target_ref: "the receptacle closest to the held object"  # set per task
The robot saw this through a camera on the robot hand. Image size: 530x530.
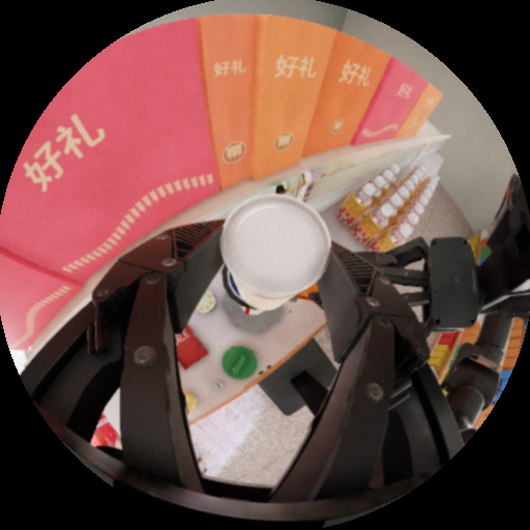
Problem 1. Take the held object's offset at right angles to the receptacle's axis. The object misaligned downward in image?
Yes

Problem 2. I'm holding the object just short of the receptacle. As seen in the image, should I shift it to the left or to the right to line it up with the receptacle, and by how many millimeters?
To the left, 9.1 mm
